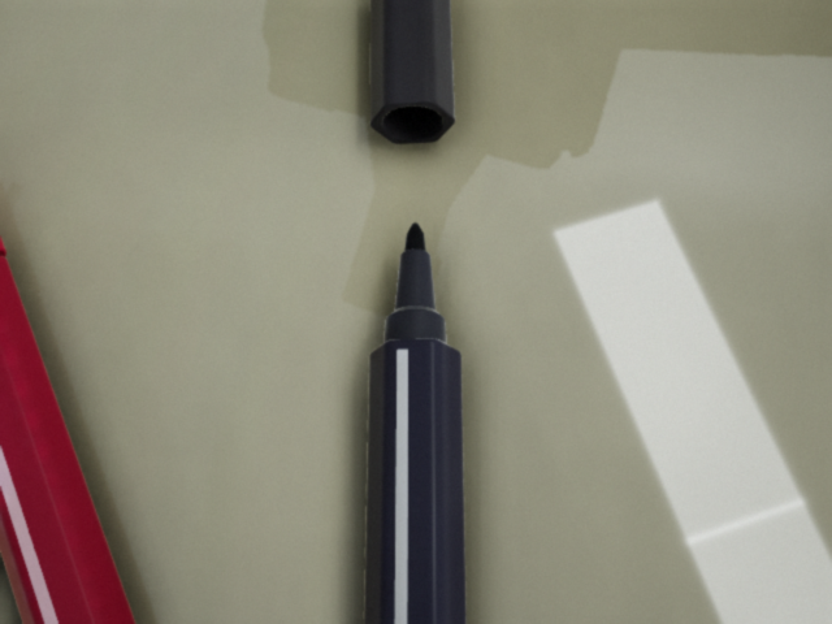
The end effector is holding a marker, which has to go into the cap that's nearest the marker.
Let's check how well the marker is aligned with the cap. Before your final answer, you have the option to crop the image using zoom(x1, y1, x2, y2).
zoom(200, 90, 650, 540)
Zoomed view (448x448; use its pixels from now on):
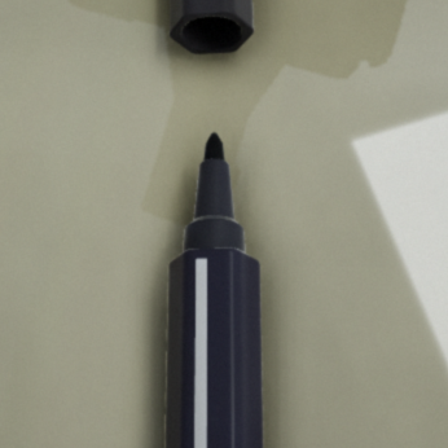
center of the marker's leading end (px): (214, 132)
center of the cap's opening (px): (211, 34)
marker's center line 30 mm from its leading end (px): (214, 362)
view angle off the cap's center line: 57°
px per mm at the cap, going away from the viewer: 4.1
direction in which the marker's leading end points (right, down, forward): [0.00, -0.92, 0.38]
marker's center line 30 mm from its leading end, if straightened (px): (218, 362)
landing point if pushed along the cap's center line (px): (212, 24)

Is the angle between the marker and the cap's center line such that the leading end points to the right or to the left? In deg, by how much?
right, 1°

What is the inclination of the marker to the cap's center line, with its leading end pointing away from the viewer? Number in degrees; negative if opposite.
0

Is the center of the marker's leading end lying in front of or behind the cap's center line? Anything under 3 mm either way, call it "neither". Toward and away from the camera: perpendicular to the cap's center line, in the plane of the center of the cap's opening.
neither
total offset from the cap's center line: 0.24 cm
